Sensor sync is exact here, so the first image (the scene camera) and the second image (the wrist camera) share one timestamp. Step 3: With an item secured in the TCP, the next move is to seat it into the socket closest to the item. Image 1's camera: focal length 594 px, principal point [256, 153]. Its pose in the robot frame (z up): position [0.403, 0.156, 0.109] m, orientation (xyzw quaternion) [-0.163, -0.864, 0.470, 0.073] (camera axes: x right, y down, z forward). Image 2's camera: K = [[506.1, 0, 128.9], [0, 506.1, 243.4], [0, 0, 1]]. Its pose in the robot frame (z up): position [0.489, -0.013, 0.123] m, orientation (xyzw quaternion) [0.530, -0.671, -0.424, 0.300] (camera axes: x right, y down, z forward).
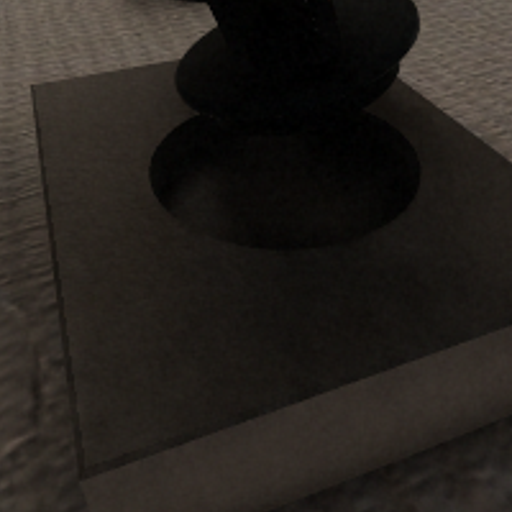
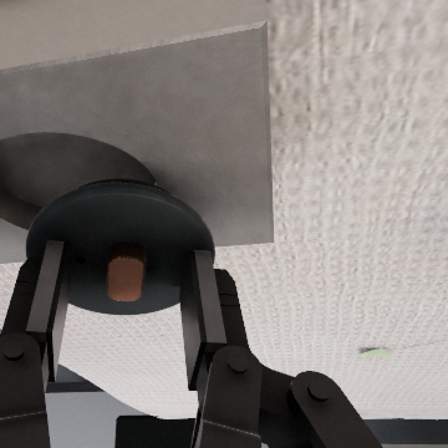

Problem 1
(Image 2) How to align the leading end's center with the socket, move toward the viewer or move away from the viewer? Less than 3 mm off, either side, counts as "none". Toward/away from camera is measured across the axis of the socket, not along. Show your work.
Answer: Image 2: leading end at [121, 233], socket at [65, 194]
Image 1: leading end at [303, 81], socket at [283, 158]
Let g be the gap along the axis, d the offset away from image 2's camera, and s the offset to the right in image 2
s ≈ 20.1 mm
In image 2 it looks 10.8 mm out along the axis: 0.84 g + 0.53 d - 0.04 s = 10.8
In image 1 it looks 5.0 mm across the axis (right is positive): 1.0 d - 0.03 s = 5.0
Solving: g = 10.3 mm, d = 5.6 mm
Answer: toward

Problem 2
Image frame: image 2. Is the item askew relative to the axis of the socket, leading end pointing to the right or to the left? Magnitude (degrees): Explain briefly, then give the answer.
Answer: Leading end at [121, 233]
10 mm back along its center line: [120, 255]
If it were straight, that would be at [120, 260]
The difference has a component of 0.4 px to the left
At about 3.05 px/mm, that's 0.4 / 3.05 = 0.1 mm
Its back end leans asin(0.1 / 10) = 1° that way, so its leading end points to the right
Answer: 1° right

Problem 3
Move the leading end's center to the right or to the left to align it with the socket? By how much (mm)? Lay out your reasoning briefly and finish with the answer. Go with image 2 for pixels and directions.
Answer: Leading end at [121, 233], socket at [65, 194]
Gap along the axis ≈ 10.1 mm
Pushed straight in, it lands at [123, 208]
Its miss has a component of 59.1 px to the right
Scale that way ≈ 2.93 px/mm
Offset = 59.1 / 2.93 = 20.2 mm
Answer: 20.2 mm left

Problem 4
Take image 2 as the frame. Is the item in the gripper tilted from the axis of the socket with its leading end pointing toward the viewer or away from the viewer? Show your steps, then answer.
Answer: Leading end at [121, 233]
10 mm back along its center line: [120, 255]
If it were straight, that would be at [120, 260]
The difference has a component of 3.6 px toward the viewer
At about 1.34 px/mm, that's 3.6 / 1.34 = 2.7 mm
Its back end leans asin(2.7 / 10) = 16° that way, so its leading end points away from the viewer
Answer: away
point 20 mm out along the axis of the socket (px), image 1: [283, 82]
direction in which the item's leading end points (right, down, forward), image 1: [0.30, 0.79, 0.53]
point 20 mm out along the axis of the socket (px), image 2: [58, 247]
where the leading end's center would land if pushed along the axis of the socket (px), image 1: [302, 116]

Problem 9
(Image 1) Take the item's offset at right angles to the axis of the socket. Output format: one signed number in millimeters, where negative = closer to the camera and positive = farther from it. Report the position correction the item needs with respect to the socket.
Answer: -20.4
